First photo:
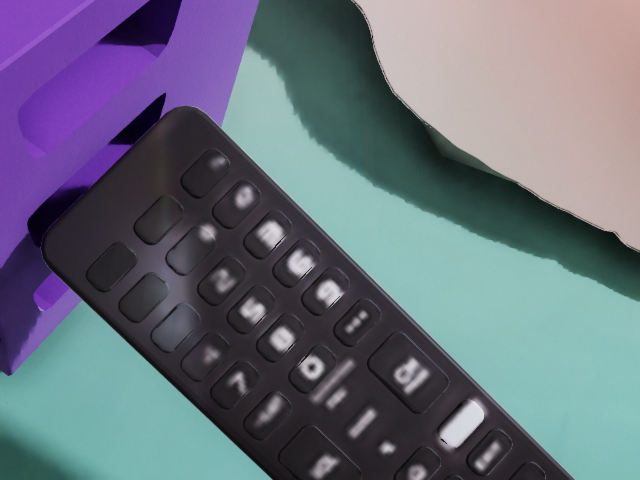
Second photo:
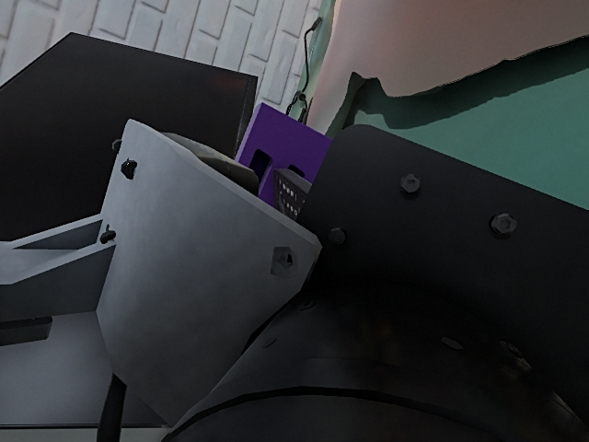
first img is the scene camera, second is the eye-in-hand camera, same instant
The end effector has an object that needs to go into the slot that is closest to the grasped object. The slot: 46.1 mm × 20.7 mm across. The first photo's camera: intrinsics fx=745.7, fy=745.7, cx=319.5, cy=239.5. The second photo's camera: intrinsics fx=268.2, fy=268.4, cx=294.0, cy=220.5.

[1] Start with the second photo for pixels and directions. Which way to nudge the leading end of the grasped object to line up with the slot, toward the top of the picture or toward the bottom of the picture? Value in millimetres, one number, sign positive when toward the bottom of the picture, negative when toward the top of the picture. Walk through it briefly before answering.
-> Leading end at (281, 188), slot at (289, 188)
Gap along the axis ≈ 5.6 mm
Pushed straight in, it lands at (279, 187)
Its miss has a component of 1.4 px toward the top of the picture
Scale that way ≈ 0.96 px/mm
Offset = 1.4 / 0.96 = 1.5 mm
Final answer: +1.5
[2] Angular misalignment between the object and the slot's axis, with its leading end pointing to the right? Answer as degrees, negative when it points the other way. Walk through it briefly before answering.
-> Leading end at (281, 188)
30 mm back along its center line: (292, 198)
If it were straight, that would be at (288, 194)
The difference has a component of 4.4 px to the right
At about 1.06 px/mm, that's 4.4 / 1.06 = 4.2 mm
Its rear end leans asin(4.2 / 30) = 8° that way, so its leading end points to the left
Final answer: -8
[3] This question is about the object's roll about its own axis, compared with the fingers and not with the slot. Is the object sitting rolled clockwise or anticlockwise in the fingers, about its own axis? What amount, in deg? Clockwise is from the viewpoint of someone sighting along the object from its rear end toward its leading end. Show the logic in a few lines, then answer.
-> Across its leading end, its midline runs from (272, 189) to (289, 187)
Square in the fingers, that would run from (273, 185) to (288, 191)
So it's rolled about 28° anticlockwise
Final answer: Anticlockwise, 28 degrees
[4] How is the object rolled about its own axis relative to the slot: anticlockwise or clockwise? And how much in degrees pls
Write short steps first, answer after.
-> Across its leading end, its midline runs from (272, 189) to (289, 187)
Matched to the slot, that would run from (273, 185) to (288, 191)
So it's rolled about 28° anticlockwise
Final answer: Anticlockwise, 28 degrees
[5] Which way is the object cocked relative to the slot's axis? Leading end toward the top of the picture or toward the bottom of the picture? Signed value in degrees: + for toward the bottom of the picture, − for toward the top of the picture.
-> -8
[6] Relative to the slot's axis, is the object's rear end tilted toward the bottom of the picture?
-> Yes
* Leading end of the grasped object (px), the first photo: (113, 172)
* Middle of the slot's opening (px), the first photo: (100, 173)
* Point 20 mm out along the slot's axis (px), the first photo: (170, 223)
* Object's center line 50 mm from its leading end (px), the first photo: (278, 333)
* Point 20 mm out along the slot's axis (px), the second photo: (294, 192)
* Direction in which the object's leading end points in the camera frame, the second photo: [-0.40, -0.42, 0.82]
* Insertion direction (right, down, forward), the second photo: [-0.27, -0.29, 0.92]
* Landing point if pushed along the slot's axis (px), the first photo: (92, 158)
